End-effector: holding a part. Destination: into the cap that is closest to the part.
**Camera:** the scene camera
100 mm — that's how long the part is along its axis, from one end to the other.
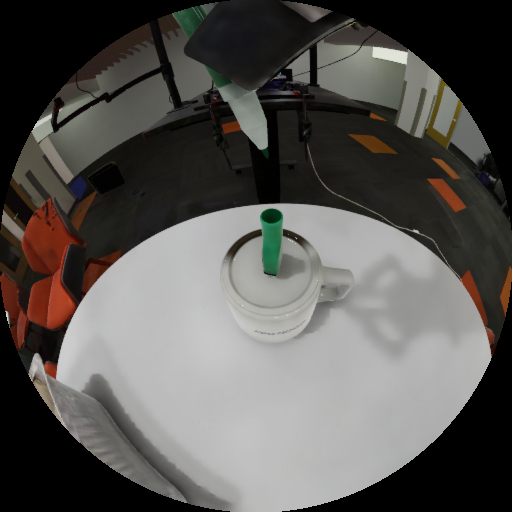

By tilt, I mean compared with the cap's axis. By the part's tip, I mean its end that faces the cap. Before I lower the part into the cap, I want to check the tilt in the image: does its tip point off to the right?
Yes
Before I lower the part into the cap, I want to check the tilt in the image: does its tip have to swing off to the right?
No
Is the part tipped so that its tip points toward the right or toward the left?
Its tip points toward the right.
